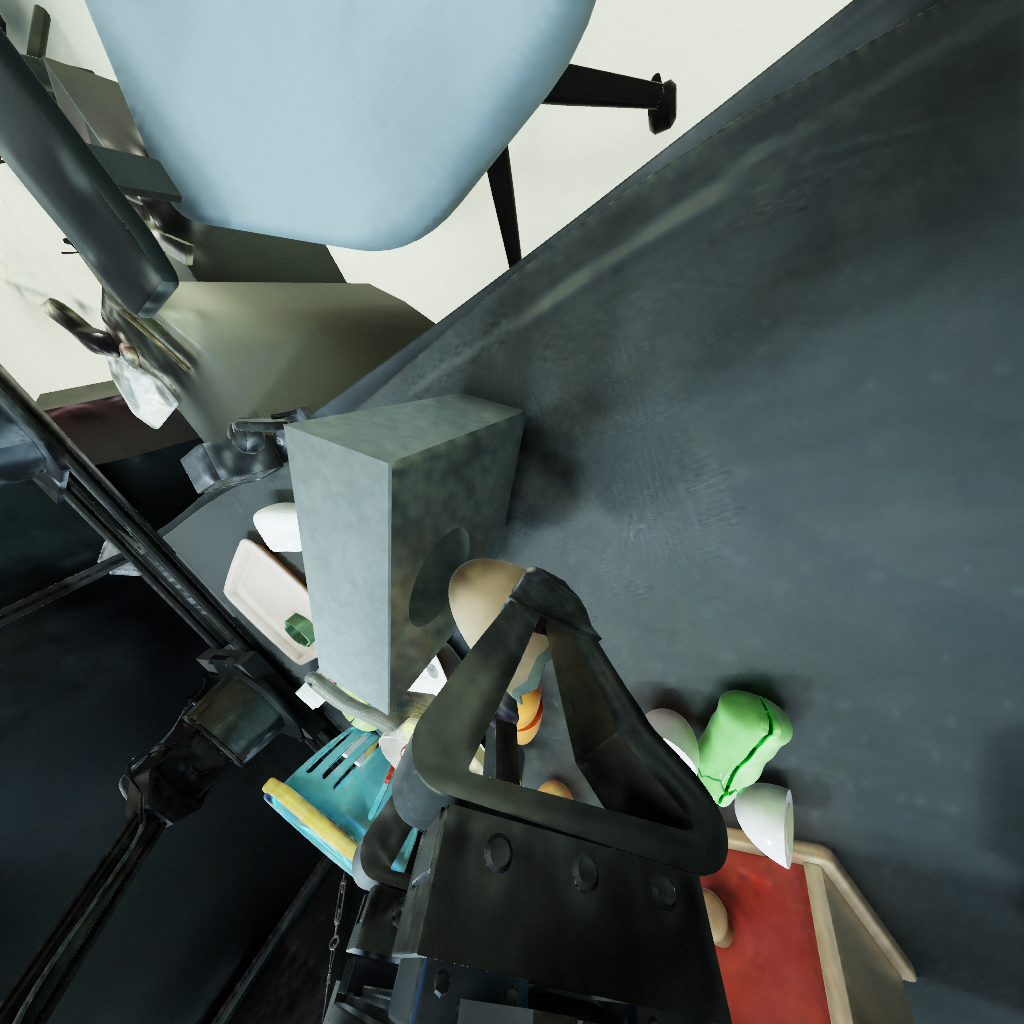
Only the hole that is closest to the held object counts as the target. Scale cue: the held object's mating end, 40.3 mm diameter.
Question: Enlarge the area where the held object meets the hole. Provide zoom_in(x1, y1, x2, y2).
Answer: zoom_in(360, 440, 600, 680)
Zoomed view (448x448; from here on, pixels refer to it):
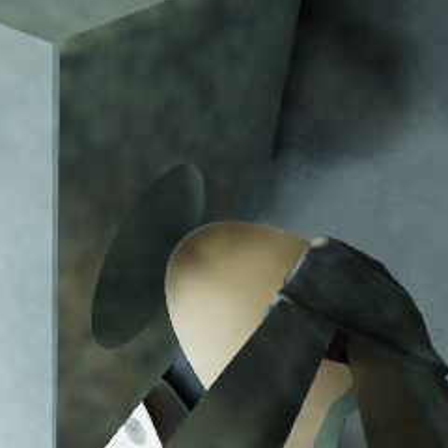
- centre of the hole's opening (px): [154, 255]
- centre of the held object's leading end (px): [181, 243]
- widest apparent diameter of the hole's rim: 203 px
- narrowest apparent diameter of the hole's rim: 76 px
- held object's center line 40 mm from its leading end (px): [322, 362]
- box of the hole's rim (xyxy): [91, 163, 204, 348]
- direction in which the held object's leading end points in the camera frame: [-0.77, -0.57, 0.28]
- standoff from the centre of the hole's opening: 2.3 mm
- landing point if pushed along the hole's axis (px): [172, 239]

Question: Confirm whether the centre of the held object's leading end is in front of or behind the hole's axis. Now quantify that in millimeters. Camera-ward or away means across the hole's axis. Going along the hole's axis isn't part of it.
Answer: behind, 5.6 mm

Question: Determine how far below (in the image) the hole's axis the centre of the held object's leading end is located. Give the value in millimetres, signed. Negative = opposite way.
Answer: -4.5

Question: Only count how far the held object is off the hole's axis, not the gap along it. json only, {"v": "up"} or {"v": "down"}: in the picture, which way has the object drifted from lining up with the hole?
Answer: {"v": "up"}

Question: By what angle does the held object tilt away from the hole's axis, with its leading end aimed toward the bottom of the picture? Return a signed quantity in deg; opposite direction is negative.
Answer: -15

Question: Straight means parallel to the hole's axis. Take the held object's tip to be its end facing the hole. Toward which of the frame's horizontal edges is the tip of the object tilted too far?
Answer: Toward the top edge
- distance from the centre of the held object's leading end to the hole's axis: 7.2 mm
